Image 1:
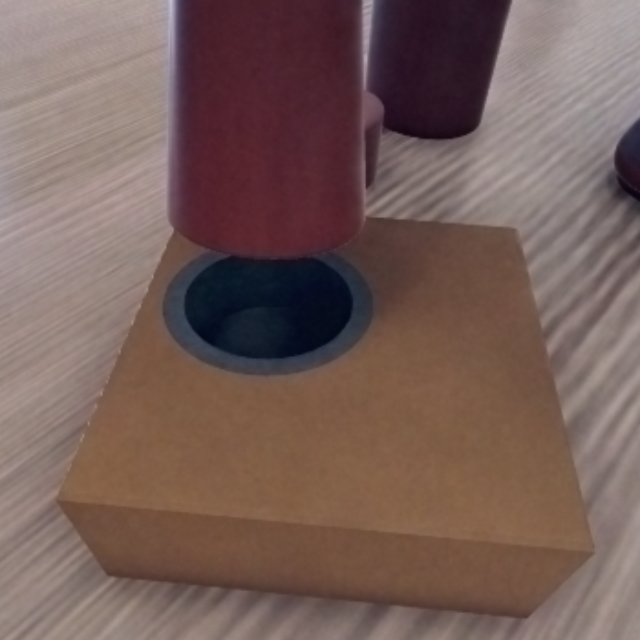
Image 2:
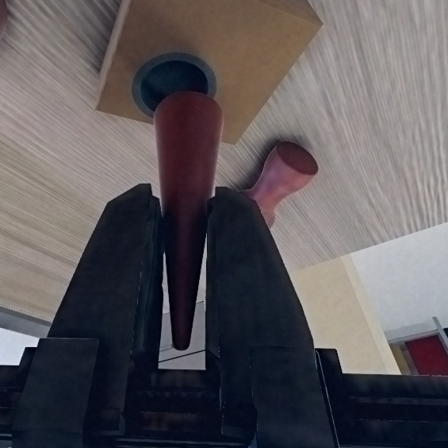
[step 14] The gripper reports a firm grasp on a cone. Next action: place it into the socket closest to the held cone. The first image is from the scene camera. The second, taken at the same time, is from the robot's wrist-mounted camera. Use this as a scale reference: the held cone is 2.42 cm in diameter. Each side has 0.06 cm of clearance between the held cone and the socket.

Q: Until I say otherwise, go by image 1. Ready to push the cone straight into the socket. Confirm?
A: No. Tilt the cone's tail end 2.4 degrees left and 7.2 degrees to the near side, pivoting on its leading end. Move the cone 4 mm to the far side. Then push it straight in.
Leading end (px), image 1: [267, 213]
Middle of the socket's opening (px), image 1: [269, 299]
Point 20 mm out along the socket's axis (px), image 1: [263, 167]
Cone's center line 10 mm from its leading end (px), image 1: [267, 123]
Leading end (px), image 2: [188, 120]
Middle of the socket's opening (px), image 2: [174, 90]
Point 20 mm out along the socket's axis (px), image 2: [178, 126]
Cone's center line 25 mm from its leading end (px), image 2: [187, 171]
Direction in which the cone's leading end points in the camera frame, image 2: [0.04, -0.70, 0.71]
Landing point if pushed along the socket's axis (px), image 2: [184, 91]
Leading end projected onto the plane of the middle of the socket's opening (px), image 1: [271, 315]
